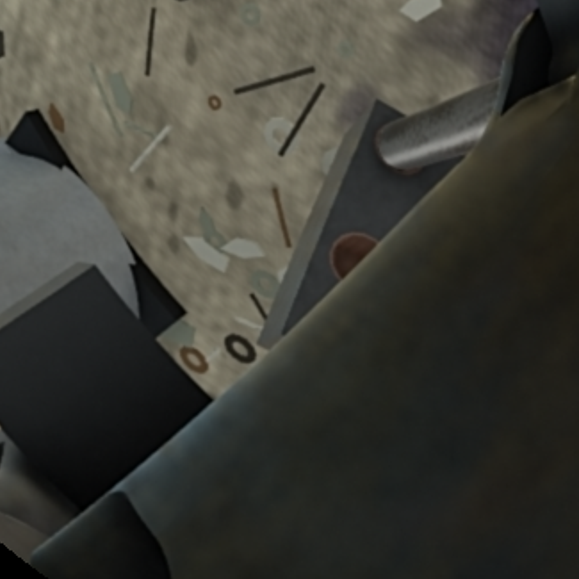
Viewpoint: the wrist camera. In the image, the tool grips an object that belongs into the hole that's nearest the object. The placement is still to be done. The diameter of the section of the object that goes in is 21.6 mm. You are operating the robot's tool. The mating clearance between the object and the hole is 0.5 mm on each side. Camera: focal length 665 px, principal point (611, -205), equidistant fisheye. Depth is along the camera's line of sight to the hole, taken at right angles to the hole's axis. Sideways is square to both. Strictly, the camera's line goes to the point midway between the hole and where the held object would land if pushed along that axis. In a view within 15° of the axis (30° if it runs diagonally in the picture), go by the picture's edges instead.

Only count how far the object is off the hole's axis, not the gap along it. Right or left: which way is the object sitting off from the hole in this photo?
left
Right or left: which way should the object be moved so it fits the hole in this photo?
right
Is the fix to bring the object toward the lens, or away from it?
Away from the lens, 3.6 mm.
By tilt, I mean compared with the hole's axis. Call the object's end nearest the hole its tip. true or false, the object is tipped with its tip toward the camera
false
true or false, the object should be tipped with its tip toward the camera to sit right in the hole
true
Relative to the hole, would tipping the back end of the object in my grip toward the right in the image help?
No
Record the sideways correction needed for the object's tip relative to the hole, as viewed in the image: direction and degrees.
Right, 11.5°
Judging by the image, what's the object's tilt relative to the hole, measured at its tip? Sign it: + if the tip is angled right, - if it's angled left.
-11.5°
